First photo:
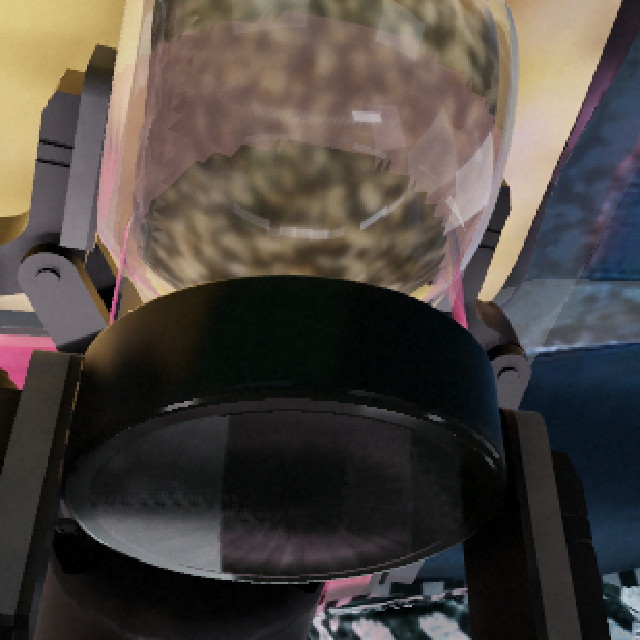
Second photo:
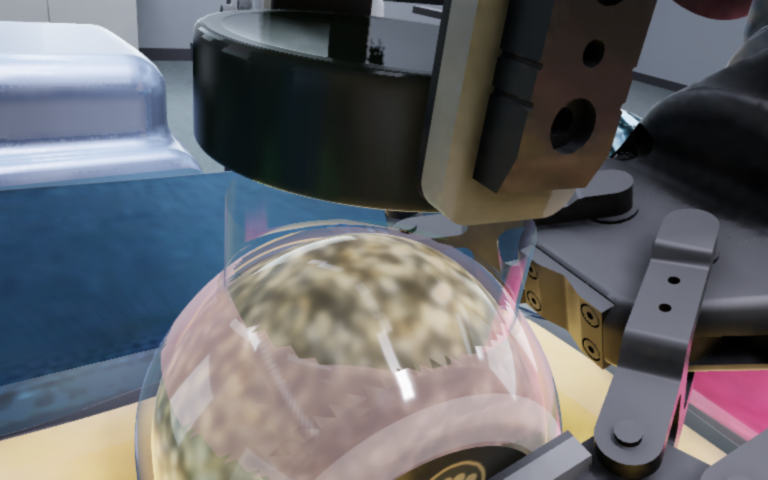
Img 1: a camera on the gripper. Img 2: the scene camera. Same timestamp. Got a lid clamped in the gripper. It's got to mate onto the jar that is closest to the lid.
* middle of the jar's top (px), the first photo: (293, 295)
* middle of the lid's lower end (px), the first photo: (290, 399)
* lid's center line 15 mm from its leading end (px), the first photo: (288, 486)
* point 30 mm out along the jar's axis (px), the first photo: (287, 448)
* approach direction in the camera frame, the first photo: [-0.04, -0.78, 0.62]
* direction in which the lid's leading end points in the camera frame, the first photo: [-0.05, -0.78, 0.63]
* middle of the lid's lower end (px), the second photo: (379, 141)
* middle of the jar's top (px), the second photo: (378, 249)
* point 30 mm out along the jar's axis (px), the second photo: (399, 103)
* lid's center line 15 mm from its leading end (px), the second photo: (389, 57)
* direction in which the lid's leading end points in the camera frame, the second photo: [-0.12, 0.89, 0.44]
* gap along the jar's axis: 23 mm
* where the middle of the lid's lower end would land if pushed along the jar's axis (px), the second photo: (364, 252)
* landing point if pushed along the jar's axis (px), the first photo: (295, 284)

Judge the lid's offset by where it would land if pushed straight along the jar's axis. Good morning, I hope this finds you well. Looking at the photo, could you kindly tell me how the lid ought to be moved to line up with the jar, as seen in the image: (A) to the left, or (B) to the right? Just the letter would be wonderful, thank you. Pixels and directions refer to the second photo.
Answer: B

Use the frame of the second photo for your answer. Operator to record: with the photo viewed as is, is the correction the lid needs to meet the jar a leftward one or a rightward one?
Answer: Rightward

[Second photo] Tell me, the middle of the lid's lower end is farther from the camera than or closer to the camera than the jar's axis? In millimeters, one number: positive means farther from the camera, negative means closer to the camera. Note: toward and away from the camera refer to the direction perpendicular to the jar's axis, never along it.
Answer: -2

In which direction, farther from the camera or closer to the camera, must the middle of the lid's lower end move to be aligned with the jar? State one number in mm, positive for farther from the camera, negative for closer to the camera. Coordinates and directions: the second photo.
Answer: 2

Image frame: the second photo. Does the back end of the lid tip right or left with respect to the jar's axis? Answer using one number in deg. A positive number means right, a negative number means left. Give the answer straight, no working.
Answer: -0.9

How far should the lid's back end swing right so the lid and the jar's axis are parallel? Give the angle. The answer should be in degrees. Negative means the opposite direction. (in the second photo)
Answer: 0.9

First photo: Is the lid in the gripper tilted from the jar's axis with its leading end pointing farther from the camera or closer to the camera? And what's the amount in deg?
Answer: farther, 0.6°
